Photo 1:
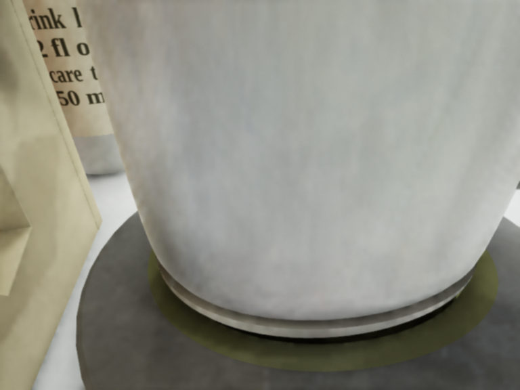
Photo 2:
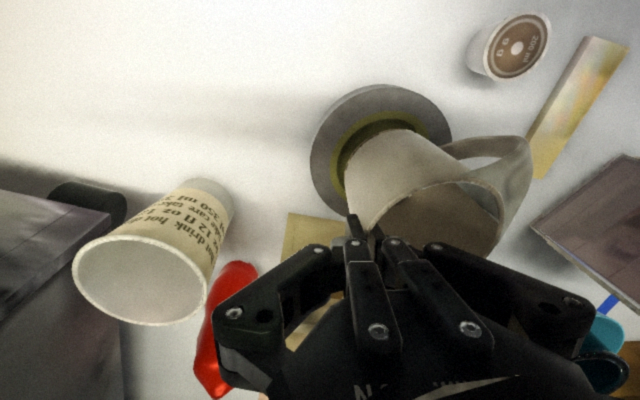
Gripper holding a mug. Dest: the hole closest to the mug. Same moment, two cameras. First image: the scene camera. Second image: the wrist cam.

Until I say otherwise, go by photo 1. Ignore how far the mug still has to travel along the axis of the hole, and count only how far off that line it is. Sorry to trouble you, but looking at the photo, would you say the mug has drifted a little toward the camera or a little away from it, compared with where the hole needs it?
toward

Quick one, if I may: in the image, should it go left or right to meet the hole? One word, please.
right

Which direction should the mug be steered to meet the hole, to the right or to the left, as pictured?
It should be steered to the right.
